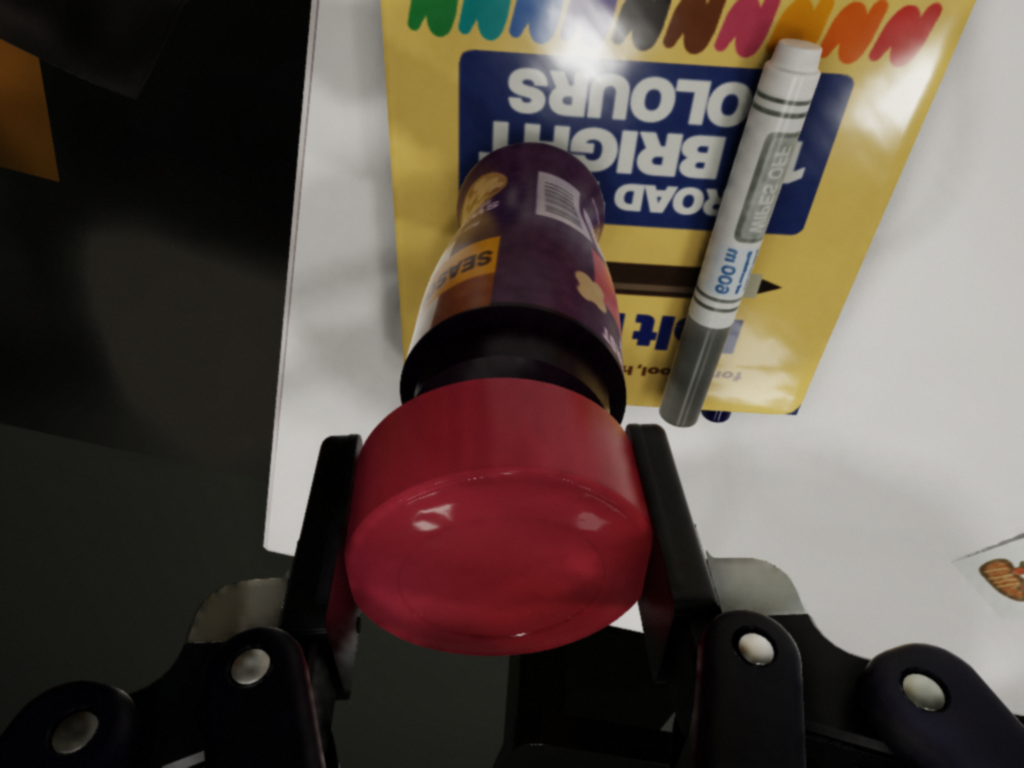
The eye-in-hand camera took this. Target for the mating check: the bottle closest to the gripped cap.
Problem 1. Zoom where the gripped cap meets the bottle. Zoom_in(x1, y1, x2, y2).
zoom_in(240, 170, 720, 650)
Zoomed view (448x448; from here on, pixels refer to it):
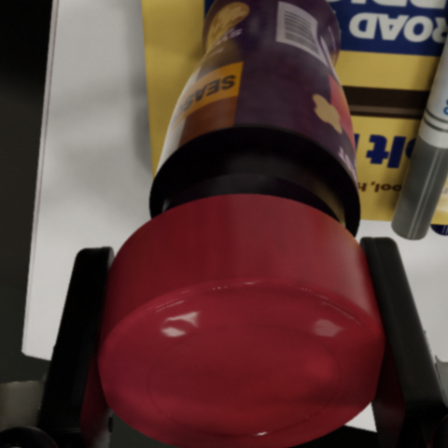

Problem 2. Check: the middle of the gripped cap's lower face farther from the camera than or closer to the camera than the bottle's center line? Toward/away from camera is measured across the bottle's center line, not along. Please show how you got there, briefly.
Leading end at (239, 291), bottle at (250, 249)
Gap along the axis ≈ 19.4 mm
Pushed straight on, it lands at (246, 225)
Its miss has a component of 24.0 px closer to the camera
Scale that way ≈ 3.39 px/mm
Offset = 24.0 / 3.39 = 7.1 mm
So: Closer

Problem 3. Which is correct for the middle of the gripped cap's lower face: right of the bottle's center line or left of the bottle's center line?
Left

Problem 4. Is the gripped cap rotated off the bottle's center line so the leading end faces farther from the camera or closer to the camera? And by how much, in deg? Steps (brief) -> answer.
If it were straight, the gripped cap would be seen about 47° from end-on
It's seen about 48° from end-on
Its tail end leans 48 - 47 = 1° farther from the camera, so its leading end points closer to the camera
So: Closer, 1°

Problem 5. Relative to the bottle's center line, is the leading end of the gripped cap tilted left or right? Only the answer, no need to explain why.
Left

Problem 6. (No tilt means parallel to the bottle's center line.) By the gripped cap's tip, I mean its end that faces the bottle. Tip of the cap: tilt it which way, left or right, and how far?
7° to the right

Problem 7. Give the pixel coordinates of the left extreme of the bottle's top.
(155, 239)

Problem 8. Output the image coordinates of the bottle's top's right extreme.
(346, 259)

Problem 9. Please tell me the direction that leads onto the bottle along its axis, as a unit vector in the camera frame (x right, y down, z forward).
[0.06, -0.63, 0.78]

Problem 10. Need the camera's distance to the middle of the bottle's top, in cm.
14.4 cm

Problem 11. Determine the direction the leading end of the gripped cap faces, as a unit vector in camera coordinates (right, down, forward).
[-0.06, -0.65, 0.76]

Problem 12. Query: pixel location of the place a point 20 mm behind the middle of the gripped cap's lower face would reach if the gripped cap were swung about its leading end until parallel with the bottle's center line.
(230, 380)

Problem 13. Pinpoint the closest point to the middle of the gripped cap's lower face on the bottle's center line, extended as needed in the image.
(244, 316)

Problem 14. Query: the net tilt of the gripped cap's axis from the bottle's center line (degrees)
7°
